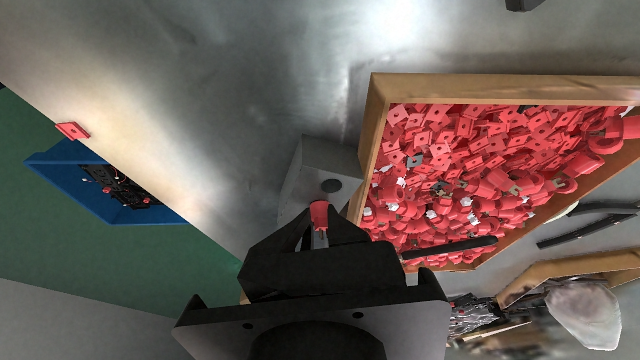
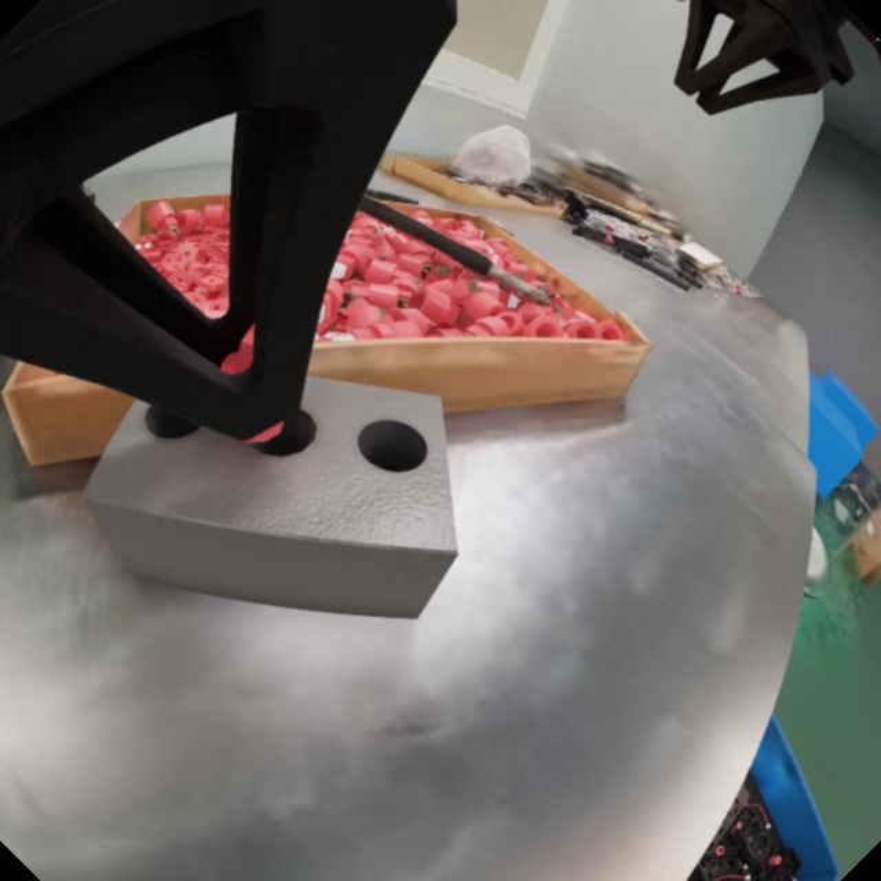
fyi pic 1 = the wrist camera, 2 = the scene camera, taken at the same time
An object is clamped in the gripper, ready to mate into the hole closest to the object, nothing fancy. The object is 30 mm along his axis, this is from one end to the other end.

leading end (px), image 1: (319, 204)
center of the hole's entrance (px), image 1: (319, 205)
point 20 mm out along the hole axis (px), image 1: (320, 225)
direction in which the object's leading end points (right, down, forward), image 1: [-0.10, -0.88, 0.46]
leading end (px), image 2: (247, 419)
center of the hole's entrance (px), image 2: (280, 428)
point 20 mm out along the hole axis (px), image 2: (281, 360)
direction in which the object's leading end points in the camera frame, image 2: [-0.46, 0.74, 0.49]
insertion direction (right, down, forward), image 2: [-0.26, 0.69, 0.67]
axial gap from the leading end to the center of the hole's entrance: 4 mm
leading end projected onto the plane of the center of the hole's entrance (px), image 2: (248, 431)
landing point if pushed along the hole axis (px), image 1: (319, 200)
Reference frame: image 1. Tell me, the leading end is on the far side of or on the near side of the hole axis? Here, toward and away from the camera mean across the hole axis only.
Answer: near side
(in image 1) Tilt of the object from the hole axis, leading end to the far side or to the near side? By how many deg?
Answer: near side, 15.3°
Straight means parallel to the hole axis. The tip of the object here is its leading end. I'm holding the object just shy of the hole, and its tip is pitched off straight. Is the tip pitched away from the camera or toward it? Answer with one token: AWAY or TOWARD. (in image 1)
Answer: TOWARD
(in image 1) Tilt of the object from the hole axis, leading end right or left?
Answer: left
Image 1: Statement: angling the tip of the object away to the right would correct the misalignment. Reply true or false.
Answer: true
